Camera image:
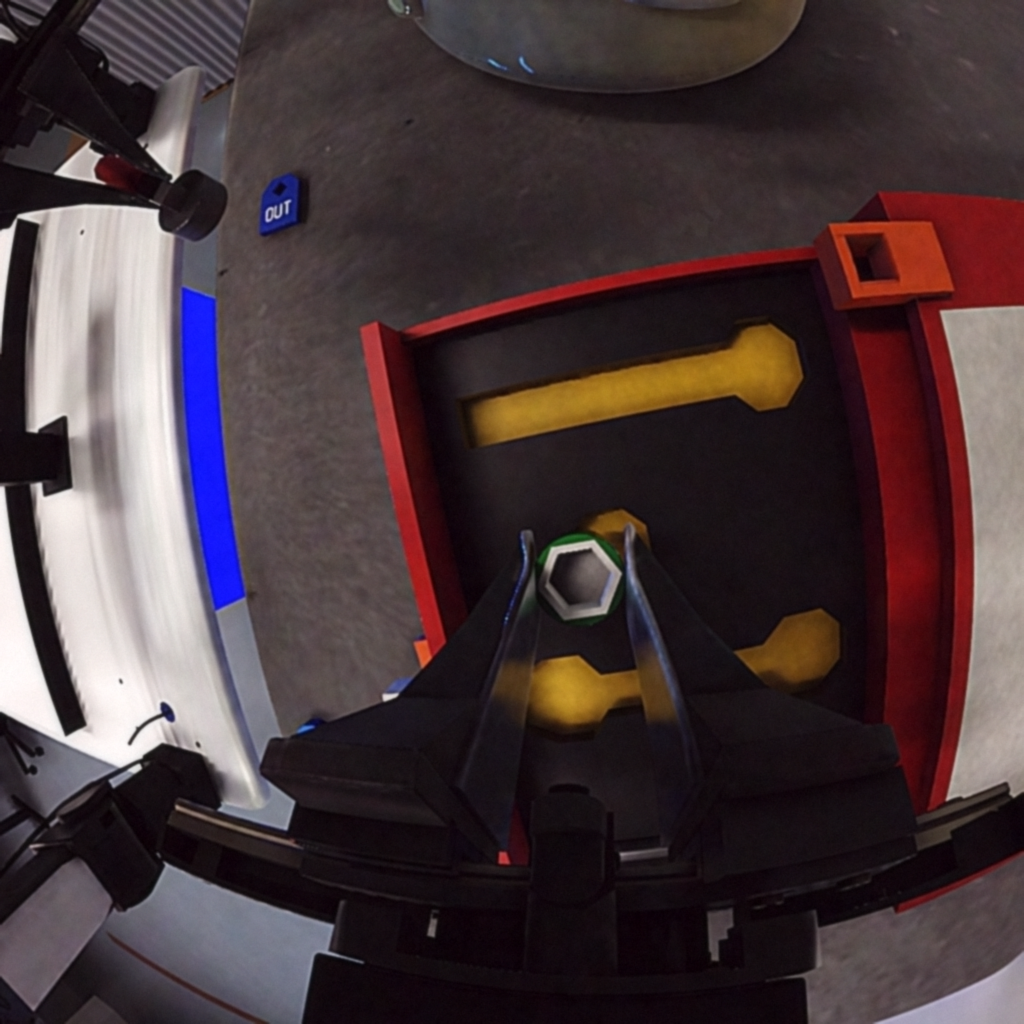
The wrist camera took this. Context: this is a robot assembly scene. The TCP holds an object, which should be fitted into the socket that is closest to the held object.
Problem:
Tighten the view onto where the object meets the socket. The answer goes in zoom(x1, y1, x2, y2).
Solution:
zoom(460, 410, 680, 630)
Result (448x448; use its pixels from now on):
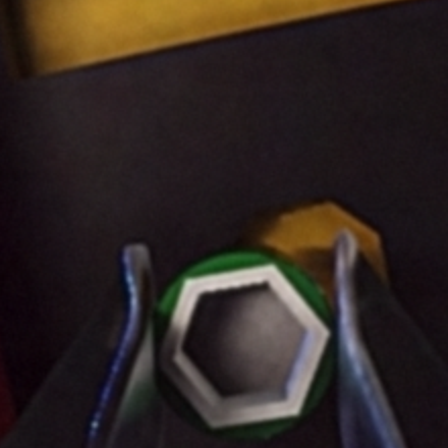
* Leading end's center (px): (248, 323)
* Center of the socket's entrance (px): (304, 284)
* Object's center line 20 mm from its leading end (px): (243, 342)
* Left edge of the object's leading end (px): (168, 320)
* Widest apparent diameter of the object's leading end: 160 px
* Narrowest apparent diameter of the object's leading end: 158 px
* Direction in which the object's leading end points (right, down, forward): [0.16, -0.01, 0.99]
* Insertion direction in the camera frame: [0.19, -0.12, 0.97]
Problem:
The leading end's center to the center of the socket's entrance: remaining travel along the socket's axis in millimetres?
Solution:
Can't tell exactly when looking along the axis: about 3 to 19 mm. A side view would settle it.
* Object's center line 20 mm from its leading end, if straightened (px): (238, 361)
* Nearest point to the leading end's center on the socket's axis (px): (304, 299)
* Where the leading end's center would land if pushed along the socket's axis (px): (252, 305)
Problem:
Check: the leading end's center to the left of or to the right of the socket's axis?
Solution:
Left
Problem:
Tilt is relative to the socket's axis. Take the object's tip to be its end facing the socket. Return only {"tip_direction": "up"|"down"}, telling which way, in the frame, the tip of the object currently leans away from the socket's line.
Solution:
{"tip_direction": "down"}
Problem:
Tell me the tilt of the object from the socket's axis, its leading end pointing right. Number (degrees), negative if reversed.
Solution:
-1
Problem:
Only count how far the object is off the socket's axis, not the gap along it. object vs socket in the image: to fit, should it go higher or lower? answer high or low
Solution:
high
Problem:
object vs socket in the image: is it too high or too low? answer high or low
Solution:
low
